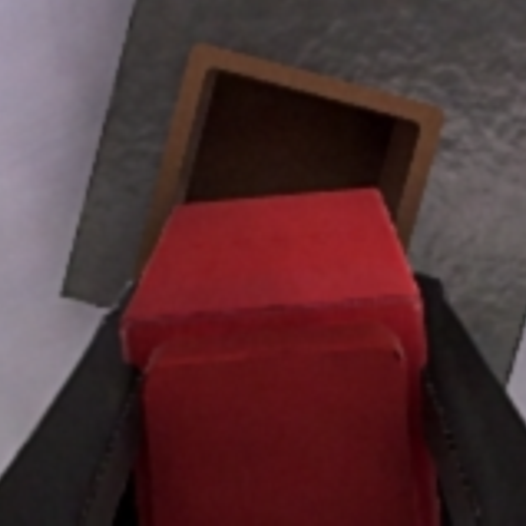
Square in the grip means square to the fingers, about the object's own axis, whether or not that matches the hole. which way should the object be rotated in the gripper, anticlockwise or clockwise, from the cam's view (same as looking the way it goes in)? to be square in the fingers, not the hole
clockwise
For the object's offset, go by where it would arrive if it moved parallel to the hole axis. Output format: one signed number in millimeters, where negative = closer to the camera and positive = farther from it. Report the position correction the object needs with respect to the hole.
-13.2
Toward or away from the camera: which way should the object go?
Toward the camera
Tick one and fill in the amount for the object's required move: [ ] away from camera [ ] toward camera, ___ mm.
Toward camera, 13.2 mm
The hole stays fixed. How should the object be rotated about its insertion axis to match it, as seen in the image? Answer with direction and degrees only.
clockwise 20 degrees
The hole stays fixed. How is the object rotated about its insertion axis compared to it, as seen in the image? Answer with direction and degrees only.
counterclockwise 20 degrees
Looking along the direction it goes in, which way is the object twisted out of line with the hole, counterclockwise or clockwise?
It's twisted 20° counterclockwise out of line.
